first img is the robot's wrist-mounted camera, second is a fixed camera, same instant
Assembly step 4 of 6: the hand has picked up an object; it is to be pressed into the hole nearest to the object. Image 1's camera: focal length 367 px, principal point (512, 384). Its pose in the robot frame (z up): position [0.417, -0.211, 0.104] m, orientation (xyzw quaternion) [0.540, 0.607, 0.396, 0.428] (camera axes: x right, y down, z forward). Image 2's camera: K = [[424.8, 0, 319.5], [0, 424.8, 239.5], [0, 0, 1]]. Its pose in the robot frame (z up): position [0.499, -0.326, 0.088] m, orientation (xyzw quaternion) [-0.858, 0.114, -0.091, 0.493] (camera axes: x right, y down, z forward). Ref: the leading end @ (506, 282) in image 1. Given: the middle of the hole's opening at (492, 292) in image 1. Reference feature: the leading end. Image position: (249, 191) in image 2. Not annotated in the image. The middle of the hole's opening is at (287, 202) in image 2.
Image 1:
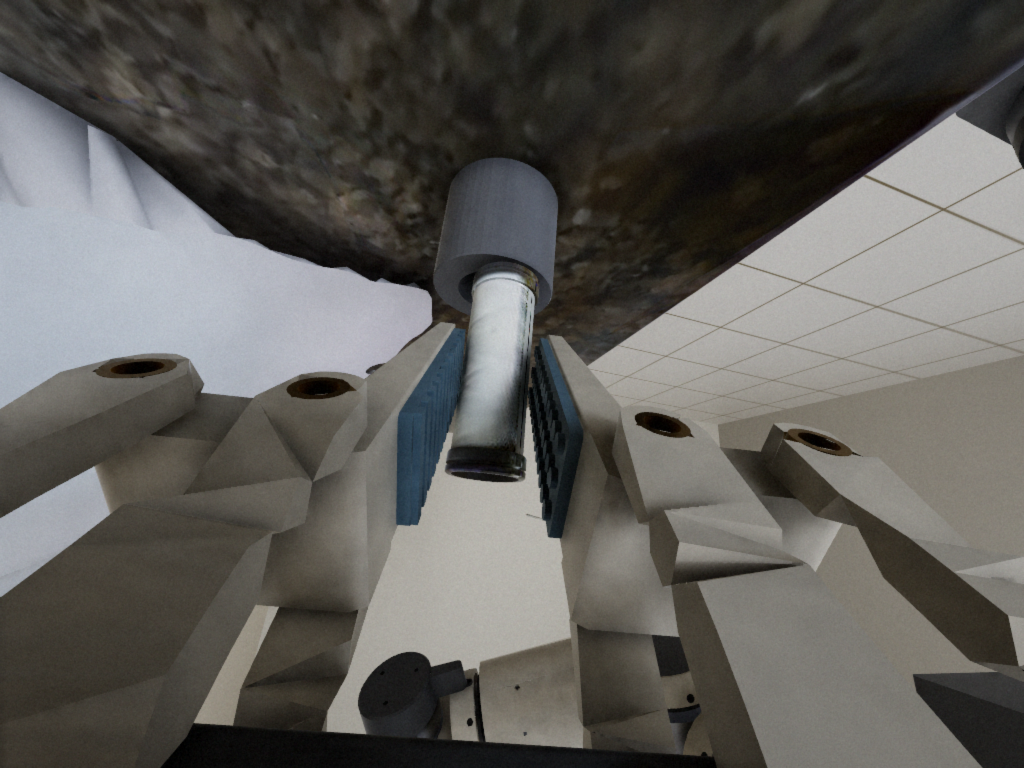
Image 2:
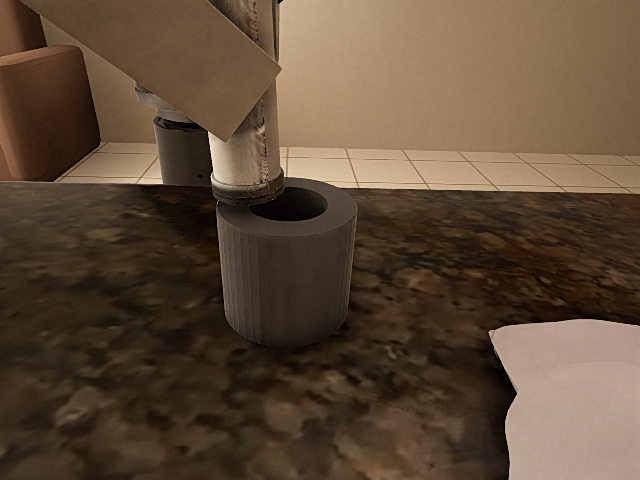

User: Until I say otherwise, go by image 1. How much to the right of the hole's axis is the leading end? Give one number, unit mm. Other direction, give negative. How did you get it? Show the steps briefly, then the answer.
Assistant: Leading end at (506, 282), hole at (492, 292)
Gap along the axis ≈ 2.4 mm
Pushed straight in, it lands at (507, 276)
Its miss has a component of 12.6 px right
Scale that way ≈ 3.11 px/mm
Offset = 12.6 / 3.11 = 4.1 mm
Answer: +4.1
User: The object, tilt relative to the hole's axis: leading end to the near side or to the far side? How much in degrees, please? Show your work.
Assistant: If it were straight, the object would be seen about 56° from end-on
It's seen about 53° from end-on
Its back end leans 56 - 53 = 3° to the near side, so its leading end points to the far side
Answer: far side, 3 degrees
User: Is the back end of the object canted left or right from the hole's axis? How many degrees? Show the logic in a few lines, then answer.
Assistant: Leading end at (506, 282)
50 mm back along its center line: (489, 443)
If it were straight, that would be at (488, 445)
The difference has a component of 0.6 px right
At about 3.84 px/mm, that's 0.6 / 3.84 = 0.2 mm
Its back end leans asin(0.2 / 50) = 0° that way
Answer: 0 degrees
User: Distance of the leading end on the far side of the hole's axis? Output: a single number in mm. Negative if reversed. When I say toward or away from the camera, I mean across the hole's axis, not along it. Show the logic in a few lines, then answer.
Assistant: Image 1: leading end at (506, 282), hole at (492, 292)
Image 2: leading end at (249, 191), hole at (287, 202)
Let g be the gap along the axis, d the offset away from image 1's camera, and s the offset to the right in image 1
s ≈ 4.1 mm
In image 1 it looks -3.4 mm out along the axis: 0.85 g + 0.53 d - 0.01 s = -3.4
In image 2 it looks -10.8 mm across the axis (right is positive): 0.98 d - 0.18 s = -10.8
Solving: g = 2.5 mm, d = -10.3 mm
Answer: -10.3
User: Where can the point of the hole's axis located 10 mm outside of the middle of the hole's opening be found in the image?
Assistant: (489, 318)
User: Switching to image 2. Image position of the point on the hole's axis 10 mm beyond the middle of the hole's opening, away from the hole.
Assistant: (287, 169)
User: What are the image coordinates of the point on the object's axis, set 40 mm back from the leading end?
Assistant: (234, 35)
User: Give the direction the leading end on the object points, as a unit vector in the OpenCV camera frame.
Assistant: [0.01, 0.86, 0.51]
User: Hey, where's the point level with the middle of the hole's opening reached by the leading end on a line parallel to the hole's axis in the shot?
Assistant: (249, 198)
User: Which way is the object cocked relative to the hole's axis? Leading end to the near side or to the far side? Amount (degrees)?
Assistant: 0 degrees
